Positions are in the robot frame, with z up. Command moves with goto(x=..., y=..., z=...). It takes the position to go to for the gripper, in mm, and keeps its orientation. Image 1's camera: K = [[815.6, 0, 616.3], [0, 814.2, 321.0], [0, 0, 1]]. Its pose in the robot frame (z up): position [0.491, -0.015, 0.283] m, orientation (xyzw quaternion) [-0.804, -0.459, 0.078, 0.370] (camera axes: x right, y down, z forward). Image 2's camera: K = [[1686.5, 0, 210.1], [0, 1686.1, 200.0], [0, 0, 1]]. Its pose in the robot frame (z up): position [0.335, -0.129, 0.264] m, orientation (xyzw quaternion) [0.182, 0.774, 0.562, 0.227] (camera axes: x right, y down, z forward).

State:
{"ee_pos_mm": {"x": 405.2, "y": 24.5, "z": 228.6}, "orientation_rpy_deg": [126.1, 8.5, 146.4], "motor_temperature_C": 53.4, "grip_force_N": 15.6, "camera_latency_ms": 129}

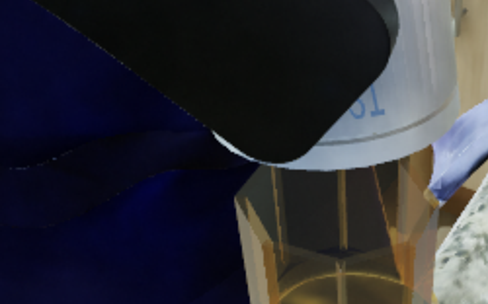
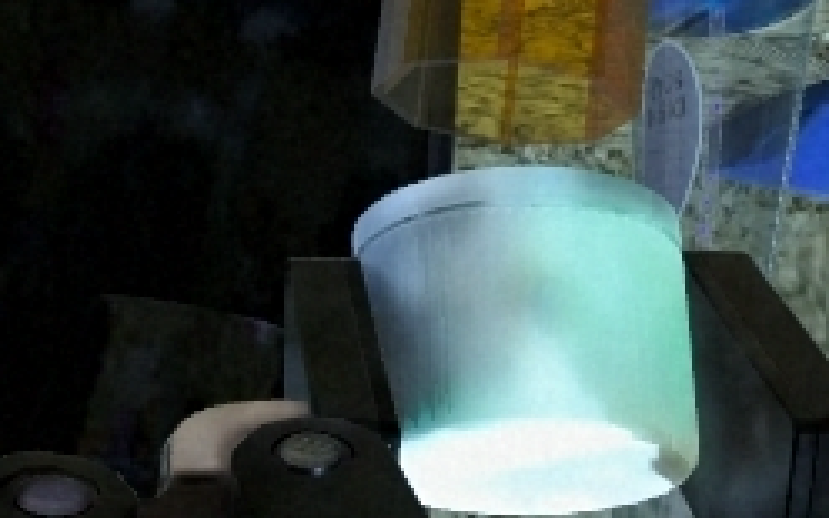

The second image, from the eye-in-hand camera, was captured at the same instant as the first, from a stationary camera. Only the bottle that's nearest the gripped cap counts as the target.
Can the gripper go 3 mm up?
goto(x=405.2, y=24.5, z=231.6)
